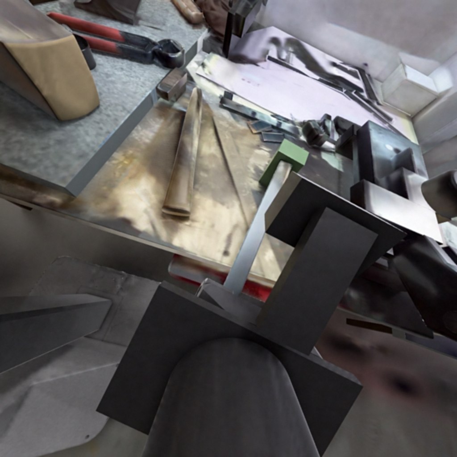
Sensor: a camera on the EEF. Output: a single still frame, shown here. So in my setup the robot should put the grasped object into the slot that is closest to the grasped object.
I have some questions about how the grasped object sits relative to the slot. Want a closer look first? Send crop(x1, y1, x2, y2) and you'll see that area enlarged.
crop(230, 120, 330, 220)
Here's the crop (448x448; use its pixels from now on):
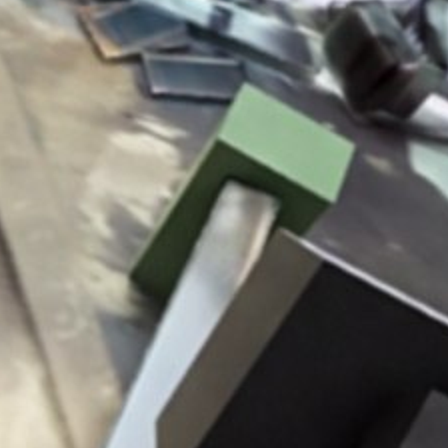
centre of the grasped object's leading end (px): (252, 194)
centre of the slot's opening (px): (250, 194)
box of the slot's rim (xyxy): [219, 172, 283, 216]
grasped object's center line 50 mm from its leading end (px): (201, 312)
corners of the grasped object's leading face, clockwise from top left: (228, 177), (281, 200), (275, 210), (223, 187)
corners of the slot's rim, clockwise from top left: (228, 172), (283, 203), (272, 216), (219, 186)
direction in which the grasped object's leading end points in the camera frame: [0.42, -0.84, 0.34]
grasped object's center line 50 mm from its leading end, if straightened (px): (204, 303)
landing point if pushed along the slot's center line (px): (253, 191)
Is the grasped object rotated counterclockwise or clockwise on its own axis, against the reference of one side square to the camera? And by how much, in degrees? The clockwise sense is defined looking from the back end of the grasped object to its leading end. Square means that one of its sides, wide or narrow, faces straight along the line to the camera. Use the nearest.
clockwise, 6 deg
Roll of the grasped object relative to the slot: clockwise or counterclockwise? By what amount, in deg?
counterclockwise, 7 deg
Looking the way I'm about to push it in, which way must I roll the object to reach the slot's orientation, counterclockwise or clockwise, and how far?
Clockwise, 7°.
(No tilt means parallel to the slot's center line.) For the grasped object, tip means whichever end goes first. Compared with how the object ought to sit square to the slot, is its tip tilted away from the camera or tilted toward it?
Toward it
